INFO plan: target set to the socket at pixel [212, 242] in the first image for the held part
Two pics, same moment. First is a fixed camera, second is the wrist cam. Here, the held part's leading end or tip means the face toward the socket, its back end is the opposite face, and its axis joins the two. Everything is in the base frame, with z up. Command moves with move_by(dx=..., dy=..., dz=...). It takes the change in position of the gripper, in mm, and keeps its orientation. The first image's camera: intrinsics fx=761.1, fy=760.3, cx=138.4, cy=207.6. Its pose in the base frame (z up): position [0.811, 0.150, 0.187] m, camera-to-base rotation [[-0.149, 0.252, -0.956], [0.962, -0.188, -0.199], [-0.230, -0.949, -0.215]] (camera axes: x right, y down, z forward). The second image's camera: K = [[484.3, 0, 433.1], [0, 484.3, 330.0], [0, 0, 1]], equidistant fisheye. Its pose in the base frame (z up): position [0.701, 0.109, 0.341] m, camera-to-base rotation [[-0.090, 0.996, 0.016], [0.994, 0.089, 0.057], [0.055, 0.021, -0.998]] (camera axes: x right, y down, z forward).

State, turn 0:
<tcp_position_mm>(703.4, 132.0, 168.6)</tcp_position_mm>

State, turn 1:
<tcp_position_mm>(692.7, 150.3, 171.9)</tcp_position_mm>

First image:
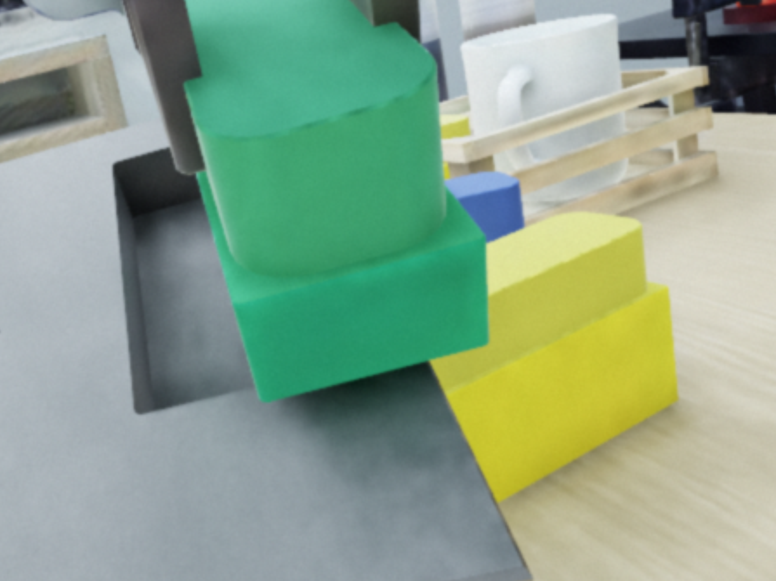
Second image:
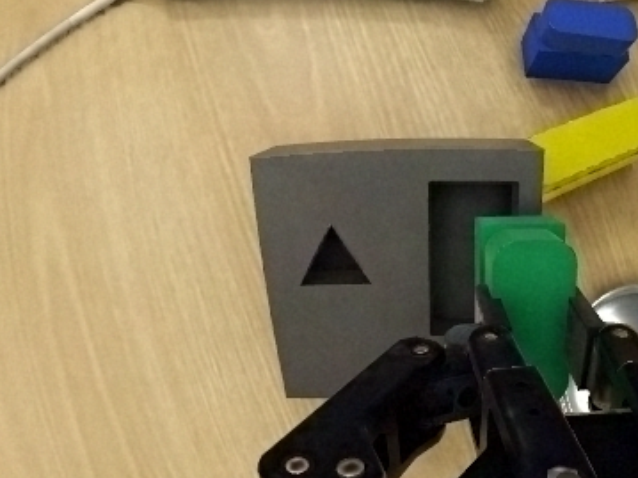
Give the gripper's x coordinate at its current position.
692.7

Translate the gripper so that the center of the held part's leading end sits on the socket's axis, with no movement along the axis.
move_by(dx=-8.2, dy=-17.8, dz=4.2)
